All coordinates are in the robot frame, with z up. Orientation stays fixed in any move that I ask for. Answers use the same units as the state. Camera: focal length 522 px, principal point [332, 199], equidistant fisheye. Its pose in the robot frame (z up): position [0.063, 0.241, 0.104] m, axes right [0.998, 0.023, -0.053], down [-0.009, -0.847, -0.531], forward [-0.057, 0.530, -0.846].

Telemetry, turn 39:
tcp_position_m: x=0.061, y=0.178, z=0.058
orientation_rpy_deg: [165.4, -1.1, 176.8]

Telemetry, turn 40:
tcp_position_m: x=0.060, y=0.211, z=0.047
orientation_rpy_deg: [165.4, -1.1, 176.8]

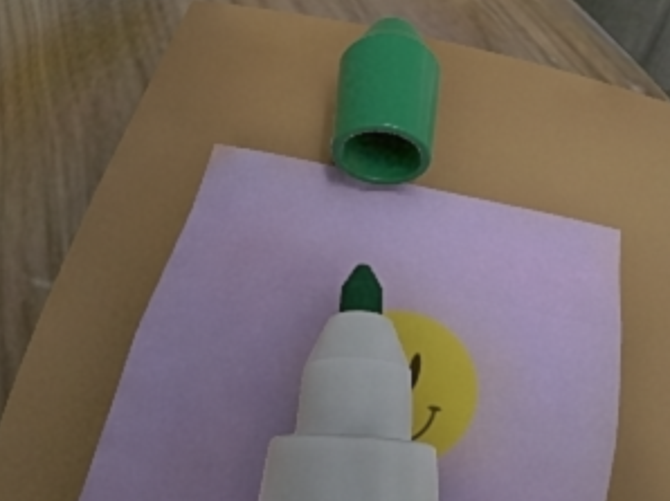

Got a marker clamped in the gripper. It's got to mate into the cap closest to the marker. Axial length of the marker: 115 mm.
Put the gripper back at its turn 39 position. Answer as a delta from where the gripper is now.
x=0.001, y=-0.033, z=0.011
